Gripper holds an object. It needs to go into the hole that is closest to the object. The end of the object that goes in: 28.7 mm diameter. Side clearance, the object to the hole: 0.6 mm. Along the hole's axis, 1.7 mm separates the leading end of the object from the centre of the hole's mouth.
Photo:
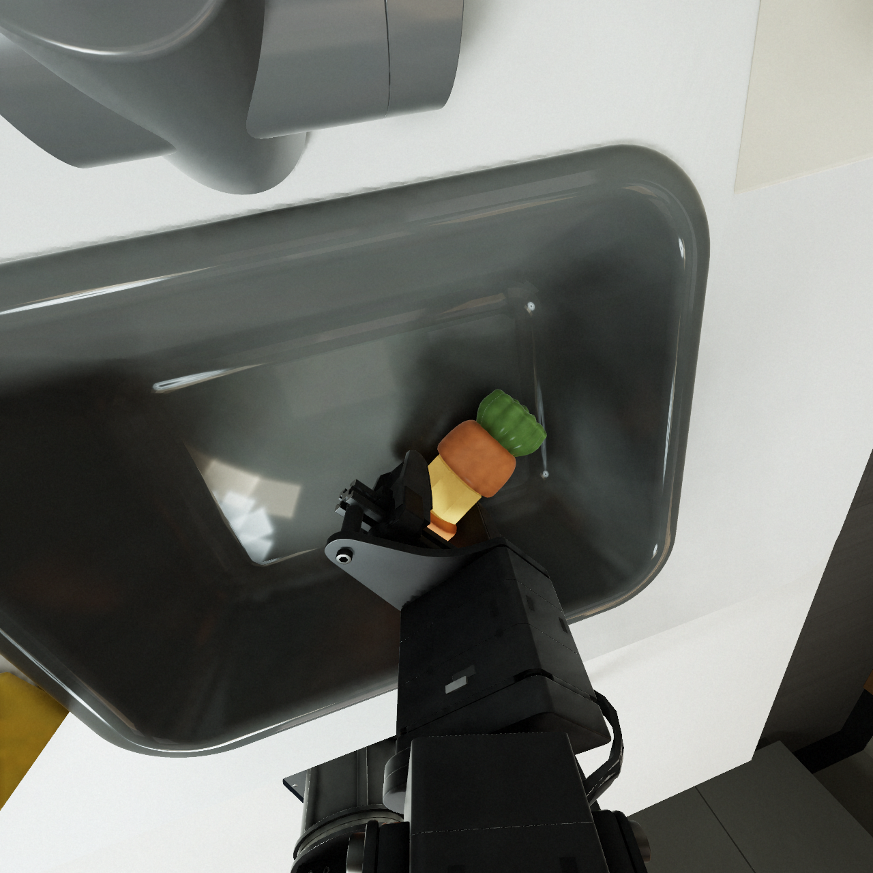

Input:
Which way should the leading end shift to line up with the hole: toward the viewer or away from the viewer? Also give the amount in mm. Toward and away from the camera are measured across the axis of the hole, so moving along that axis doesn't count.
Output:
Unclear from this view: probably between 11.0 mm toward and 3.0 mm away. A closer look or another angle would help.
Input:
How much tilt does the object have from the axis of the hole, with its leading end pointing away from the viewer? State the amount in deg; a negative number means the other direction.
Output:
0.4
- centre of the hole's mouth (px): (462, 472)
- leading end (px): (460, 474)
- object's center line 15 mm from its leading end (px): (439, 495)
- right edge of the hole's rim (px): (485, 494)
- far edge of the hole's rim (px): (465, 469)
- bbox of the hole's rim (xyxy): [439, 451, 484, 495]
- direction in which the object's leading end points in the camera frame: [0.67, -0.74, -0.12]
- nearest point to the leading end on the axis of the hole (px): (460, 475)
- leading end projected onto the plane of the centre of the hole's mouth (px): (462, 471)
